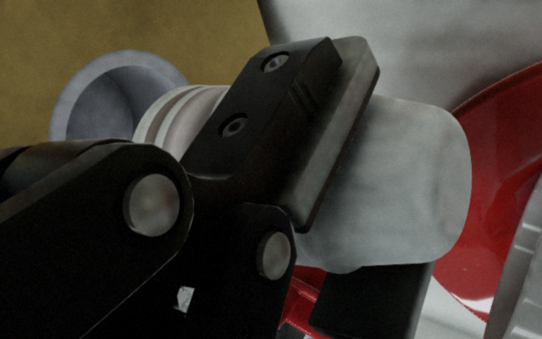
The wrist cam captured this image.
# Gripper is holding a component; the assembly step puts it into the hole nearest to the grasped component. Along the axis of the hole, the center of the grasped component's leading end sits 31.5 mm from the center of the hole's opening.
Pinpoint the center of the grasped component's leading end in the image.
(198, 168)
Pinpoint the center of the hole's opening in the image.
(137, 139)
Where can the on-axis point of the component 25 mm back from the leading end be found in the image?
(266, 172)
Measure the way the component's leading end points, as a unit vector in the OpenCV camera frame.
[-0.77, -0.05, 0.64]
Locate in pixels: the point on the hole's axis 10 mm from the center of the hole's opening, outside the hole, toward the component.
(155, 142)
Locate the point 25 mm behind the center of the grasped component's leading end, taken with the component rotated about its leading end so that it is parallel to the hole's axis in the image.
(265, 183)
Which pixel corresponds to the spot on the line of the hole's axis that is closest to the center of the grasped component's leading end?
(201, 151)
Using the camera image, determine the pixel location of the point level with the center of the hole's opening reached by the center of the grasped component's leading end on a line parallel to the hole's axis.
(134, 153)
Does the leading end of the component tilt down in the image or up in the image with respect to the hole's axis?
down
